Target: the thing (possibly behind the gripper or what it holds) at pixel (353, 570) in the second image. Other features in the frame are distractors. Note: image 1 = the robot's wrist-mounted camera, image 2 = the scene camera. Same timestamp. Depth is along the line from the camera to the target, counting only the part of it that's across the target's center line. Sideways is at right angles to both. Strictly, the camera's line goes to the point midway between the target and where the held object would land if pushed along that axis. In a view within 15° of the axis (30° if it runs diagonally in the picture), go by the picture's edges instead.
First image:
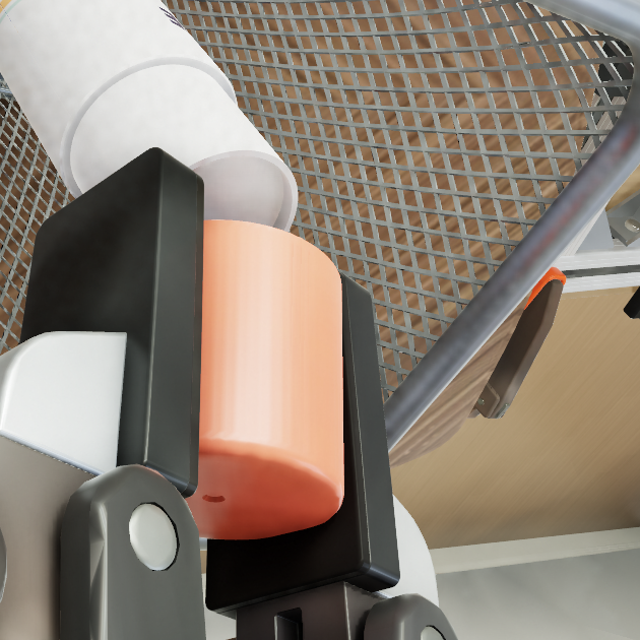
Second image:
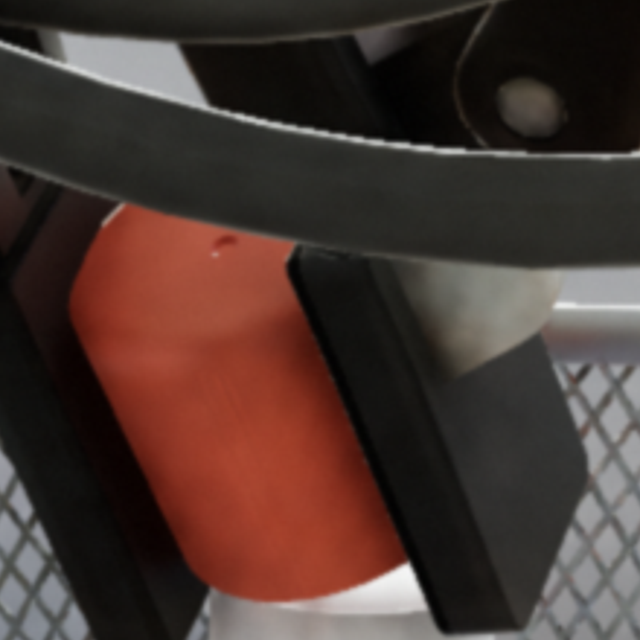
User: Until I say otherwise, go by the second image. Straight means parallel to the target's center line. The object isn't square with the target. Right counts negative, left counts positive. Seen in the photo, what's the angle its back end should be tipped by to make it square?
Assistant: -20.8°
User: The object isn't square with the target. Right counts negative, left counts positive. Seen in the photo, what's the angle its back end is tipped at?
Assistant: 20.8°
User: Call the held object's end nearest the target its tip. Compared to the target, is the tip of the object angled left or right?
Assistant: Right.
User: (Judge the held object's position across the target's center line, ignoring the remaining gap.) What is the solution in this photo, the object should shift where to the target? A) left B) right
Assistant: B
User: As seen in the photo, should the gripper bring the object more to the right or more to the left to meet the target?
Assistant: It should bring it more to the right.
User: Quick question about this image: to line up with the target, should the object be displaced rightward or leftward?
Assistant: It should be displaced rightward.
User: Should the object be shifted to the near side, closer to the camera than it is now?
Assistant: No
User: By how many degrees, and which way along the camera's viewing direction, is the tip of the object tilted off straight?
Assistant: 23.2° away from the camera
